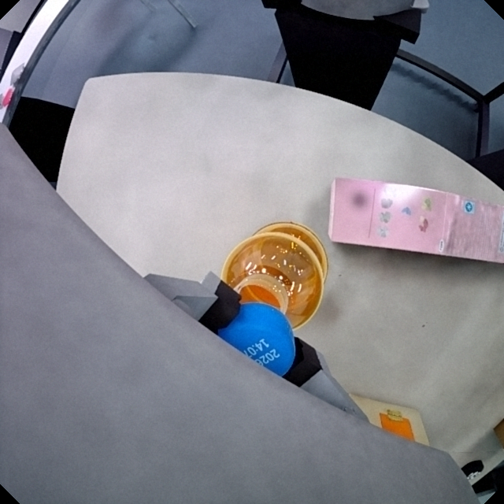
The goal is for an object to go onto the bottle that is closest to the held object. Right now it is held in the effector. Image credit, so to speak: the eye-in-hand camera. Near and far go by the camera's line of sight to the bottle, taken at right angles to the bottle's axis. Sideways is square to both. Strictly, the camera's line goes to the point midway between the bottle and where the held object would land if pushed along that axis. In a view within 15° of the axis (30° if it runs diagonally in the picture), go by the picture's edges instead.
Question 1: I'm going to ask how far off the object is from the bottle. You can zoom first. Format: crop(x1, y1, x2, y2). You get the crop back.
crop(180, 270, 310, 400)
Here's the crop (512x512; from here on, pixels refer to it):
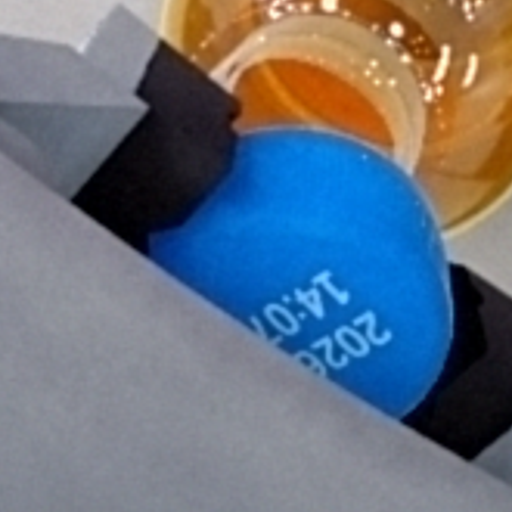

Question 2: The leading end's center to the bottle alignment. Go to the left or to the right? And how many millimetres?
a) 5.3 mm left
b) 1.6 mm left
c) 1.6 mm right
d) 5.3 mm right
a

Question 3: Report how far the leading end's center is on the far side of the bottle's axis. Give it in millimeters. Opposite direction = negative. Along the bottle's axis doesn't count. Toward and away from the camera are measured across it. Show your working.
Leading end at (292, 255), bottle at (297, 150)
Gap along the axis ≈ 16.8 mm
Pushed straight on, it lands at (333, 182)
Its miss has a component of 8.8 px further from the camera
Scale that way ≈ 7.94 px/mm
Offset = 8.8 / 7.94 = 1.1 mm
So: 1.1

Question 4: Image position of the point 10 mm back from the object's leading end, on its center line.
(288, 318)

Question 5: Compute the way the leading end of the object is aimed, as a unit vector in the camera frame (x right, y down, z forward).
[0.04, -0.24, 0.97]

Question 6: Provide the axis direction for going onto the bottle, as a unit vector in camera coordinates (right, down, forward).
[0.28, -0.17, 0.95]
